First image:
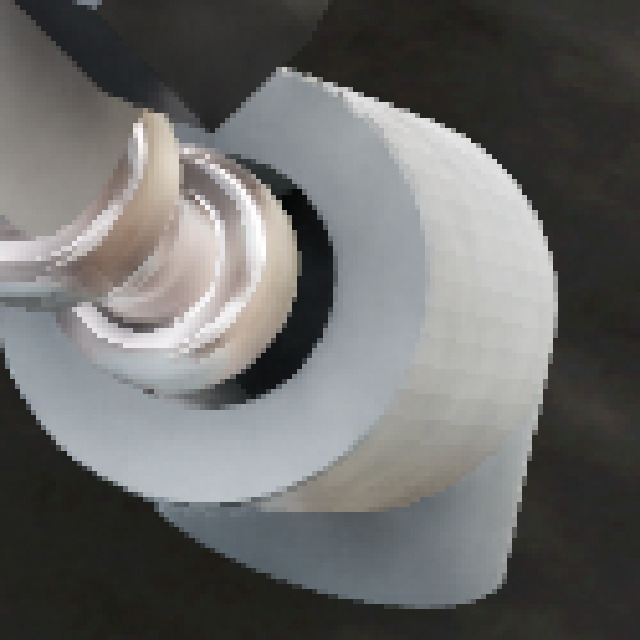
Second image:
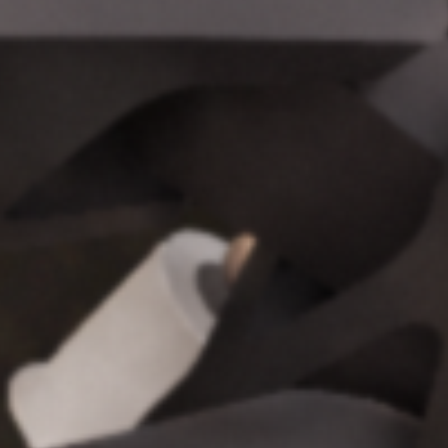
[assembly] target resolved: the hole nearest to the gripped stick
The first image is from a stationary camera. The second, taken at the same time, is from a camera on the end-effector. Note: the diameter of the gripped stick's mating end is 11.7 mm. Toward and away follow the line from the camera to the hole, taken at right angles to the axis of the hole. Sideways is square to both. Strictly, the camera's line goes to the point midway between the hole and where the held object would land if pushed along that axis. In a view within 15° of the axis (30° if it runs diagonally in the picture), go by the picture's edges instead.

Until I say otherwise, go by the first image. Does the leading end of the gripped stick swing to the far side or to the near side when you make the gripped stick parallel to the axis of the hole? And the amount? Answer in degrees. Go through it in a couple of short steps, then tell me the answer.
Leading end at (191, 281)
10 mm back along its center line: (117, 230)
If it were straight, that would be at (128, 269)
The difference has a component of 20.2 px to the far side
At about 21.09 px/mm, that's 20.2 / 21.09 = 1.0 mm
Its rear end leans asin(1.0 / 10) = 6° that way, so its leading end points to the near side
Final answer: 6° to the far side
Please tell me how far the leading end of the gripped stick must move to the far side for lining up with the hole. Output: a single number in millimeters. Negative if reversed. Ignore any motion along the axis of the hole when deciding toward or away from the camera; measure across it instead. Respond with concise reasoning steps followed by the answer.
The first image: leading end at (191, 281), hole at (211, 281)
The second image: leading end at (252, 291), hole at (237, 304)
Let g be the gap along the axis, d the offset away from the first image's camera, and s the offset downward in the first image
s ≈ 0.2 mm
In the first image it looks 0.9 mm out along the axis: 0.29 g + 0.96 d = 0.9
In the second image it looks 2.2 mm out along the axis: 0.89 g + 0.19 d + 0.42 s = 2.2
Solving: g = 2.3 mm, d = 0.2 mm
Final answer: -0.2
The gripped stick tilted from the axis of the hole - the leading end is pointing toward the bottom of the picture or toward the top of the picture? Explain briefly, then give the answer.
Leading end at (191, 281)
10 mm back along its center line: (117, 230)
If it were straight, that would be at (128, 269)
The difference has a component of 36.2 px toward the top of the picture
At about 21.79 px/mm, that's 36.2 / 21.79 = 1.7 mm
Its rear end leans asin(1.7 / 10) = 10° that way, so its leading end points toward the bottom of the picture
Final answer: down
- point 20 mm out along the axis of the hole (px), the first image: (81, 256)
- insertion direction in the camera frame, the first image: [0.08, 0.13, 0.99]
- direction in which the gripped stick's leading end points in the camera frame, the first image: [0.14, 0.30, 0.94]
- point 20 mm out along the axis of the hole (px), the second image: (357, 189)
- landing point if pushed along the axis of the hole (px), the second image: (239, 304)
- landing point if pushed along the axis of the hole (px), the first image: (205, 284)
